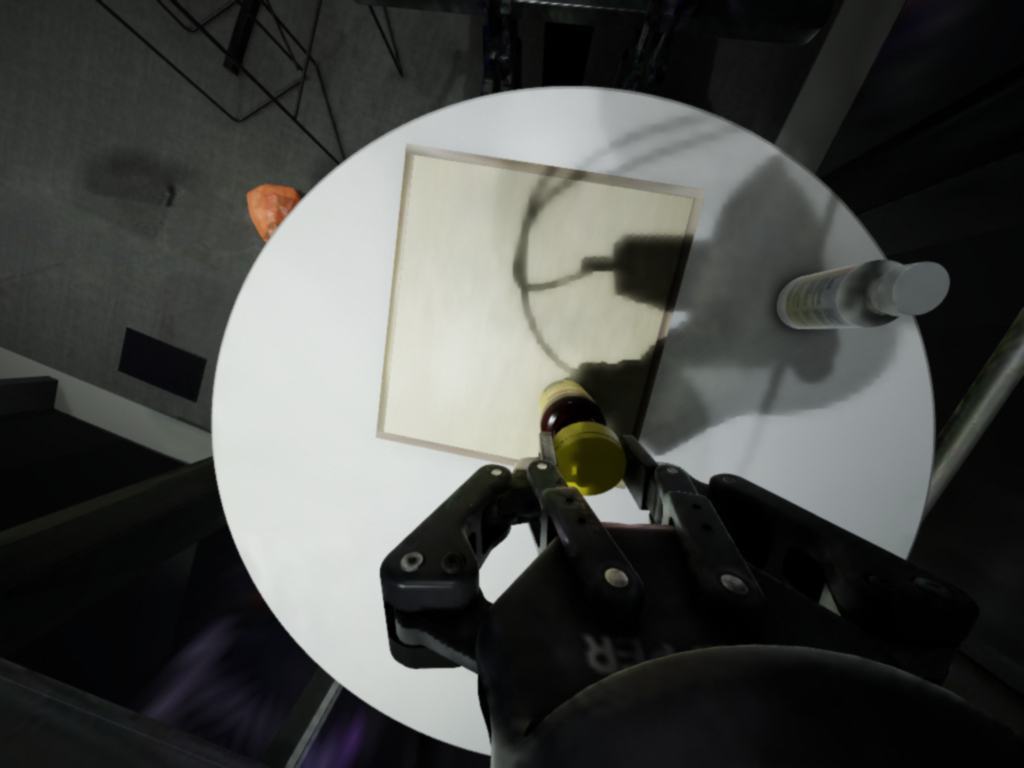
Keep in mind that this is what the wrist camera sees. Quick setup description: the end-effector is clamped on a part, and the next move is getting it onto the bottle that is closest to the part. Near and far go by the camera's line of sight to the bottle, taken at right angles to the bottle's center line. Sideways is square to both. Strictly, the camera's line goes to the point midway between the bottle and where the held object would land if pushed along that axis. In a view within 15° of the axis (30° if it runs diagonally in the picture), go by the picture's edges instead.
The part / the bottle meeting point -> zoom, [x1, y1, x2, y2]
[510, 380, 650, 520]
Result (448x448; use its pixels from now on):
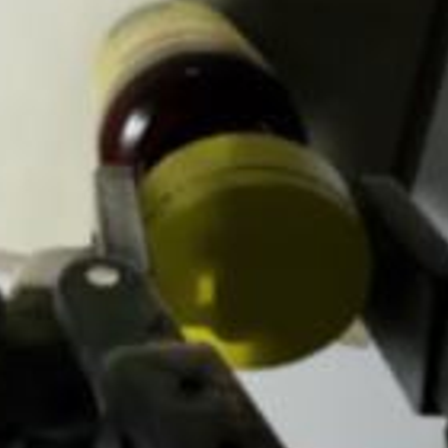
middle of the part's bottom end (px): (237, 229)
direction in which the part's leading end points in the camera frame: [0.05, -0.41, 0.91]
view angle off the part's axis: 38°
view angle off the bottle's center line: 21°
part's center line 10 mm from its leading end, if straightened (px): (246, 252)
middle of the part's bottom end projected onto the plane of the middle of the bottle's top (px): (207, 157)

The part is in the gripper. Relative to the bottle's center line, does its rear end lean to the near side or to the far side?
far side

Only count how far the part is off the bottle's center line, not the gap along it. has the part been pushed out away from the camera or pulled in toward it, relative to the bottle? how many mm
pulled in toward the camera, 6 mm

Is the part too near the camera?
Yes
